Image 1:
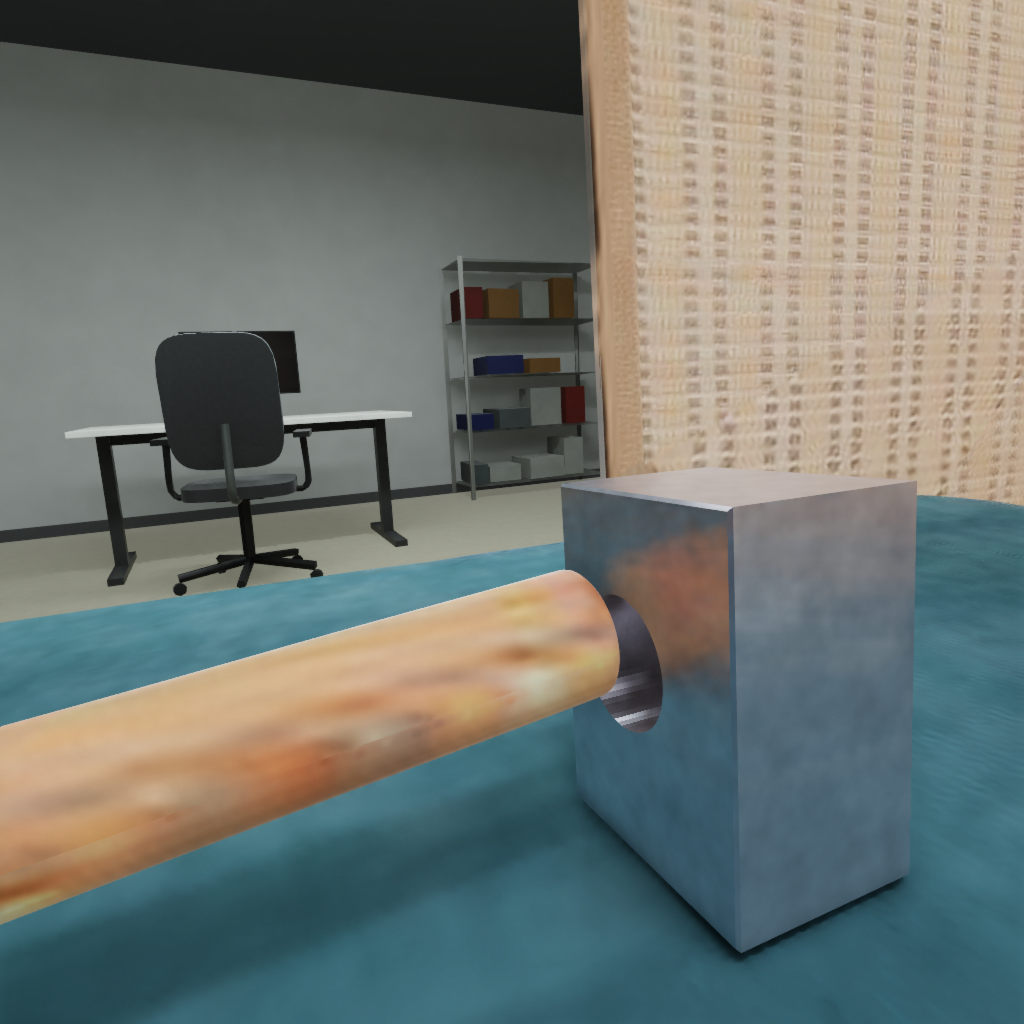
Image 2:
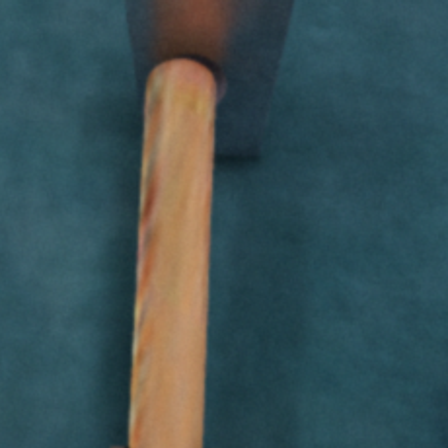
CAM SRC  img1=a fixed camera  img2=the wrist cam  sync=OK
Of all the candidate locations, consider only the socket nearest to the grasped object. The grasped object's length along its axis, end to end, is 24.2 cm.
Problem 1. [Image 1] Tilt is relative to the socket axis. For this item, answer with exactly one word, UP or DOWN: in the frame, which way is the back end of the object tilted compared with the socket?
DOWN

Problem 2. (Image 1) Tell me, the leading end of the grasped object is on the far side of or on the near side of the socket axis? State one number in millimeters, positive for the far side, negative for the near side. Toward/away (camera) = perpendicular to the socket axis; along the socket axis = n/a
0.5

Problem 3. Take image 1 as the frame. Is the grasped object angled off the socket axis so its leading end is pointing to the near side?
No

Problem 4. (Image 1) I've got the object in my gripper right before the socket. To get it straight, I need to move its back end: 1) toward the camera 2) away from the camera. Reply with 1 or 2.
2
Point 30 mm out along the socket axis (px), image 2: (183, 154)
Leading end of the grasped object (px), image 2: (180, 84)
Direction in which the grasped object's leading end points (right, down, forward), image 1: [0.88, -0.20, 0.43]
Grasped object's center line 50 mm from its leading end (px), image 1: (336, 712)
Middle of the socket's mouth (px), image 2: (191, 85)

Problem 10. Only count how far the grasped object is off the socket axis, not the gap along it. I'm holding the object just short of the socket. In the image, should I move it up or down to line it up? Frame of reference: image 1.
down

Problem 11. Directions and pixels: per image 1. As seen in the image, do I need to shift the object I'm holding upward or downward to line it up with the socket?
downward
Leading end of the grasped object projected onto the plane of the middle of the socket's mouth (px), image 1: (610, 625)
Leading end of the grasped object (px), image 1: (583, 631)
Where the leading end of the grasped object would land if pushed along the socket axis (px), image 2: (182, 70)
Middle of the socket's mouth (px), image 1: (620, 663)
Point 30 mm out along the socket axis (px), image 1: (481, 696)
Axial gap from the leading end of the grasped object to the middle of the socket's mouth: 6.1 mm

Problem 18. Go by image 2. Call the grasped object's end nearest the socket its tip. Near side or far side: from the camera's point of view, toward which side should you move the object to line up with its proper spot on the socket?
Far side

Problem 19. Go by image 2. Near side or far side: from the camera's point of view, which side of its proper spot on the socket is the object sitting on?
Near side

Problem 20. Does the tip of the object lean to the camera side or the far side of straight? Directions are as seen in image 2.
It leans to the camera side, by 4°.

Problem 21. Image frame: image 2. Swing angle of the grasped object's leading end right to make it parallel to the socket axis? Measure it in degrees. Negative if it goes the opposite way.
4

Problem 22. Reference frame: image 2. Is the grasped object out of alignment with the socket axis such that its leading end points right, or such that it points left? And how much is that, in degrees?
Left, 4°
